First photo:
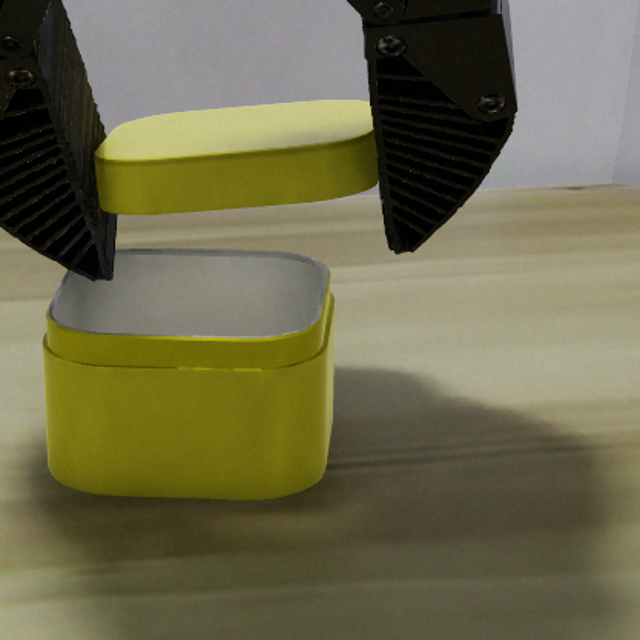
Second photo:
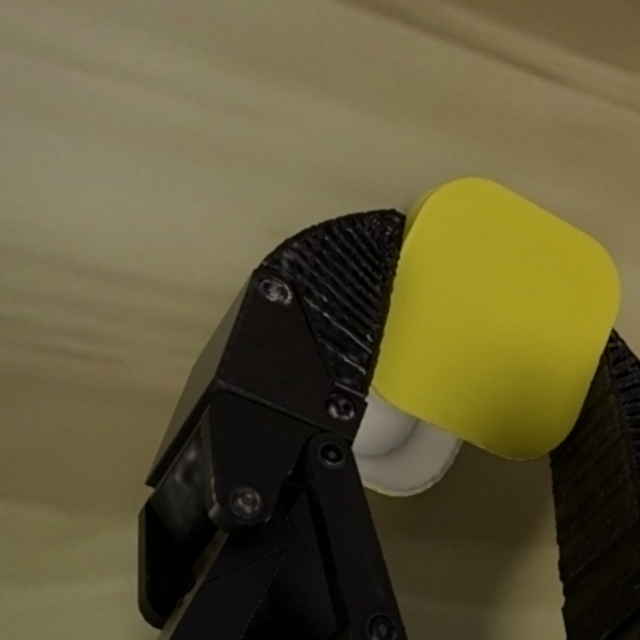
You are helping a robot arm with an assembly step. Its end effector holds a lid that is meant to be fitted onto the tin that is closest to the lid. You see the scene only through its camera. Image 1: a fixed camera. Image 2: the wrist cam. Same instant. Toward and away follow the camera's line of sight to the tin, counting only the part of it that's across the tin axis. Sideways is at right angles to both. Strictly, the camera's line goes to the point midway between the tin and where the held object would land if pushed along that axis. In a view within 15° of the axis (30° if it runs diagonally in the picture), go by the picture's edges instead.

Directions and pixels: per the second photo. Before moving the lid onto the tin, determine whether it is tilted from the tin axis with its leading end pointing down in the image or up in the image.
Down
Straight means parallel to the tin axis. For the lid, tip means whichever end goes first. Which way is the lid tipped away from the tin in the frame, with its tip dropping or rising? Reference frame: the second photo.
dropping
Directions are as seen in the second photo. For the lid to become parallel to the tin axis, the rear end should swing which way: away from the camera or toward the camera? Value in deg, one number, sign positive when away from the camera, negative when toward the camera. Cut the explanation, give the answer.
+6
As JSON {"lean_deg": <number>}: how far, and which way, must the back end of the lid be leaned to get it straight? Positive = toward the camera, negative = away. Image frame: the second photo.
{"lean_deg": -6}
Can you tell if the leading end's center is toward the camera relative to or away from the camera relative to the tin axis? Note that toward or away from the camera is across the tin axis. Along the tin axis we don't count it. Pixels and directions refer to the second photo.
Away
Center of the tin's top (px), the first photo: (191, 290)
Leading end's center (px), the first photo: (244, 181)
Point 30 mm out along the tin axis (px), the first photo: (189, 142)
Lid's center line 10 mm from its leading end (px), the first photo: (239, 132)
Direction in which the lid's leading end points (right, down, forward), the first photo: [0.10, 0.96, 0.26]
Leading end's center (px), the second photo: (483, 315)
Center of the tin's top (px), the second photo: (390, 372)
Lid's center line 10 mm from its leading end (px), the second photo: (499, 315)
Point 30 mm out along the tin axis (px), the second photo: (431, 401)
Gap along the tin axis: 16 mm
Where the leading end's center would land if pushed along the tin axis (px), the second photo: (459, 306)
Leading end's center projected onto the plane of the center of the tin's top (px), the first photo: (244, 255)
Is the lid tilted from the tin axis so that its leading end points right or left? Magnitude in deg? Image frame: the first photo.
Right, 5 degrees
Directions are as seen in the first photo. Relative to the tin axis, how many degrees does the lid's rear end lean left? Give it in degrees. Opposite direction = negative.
+5
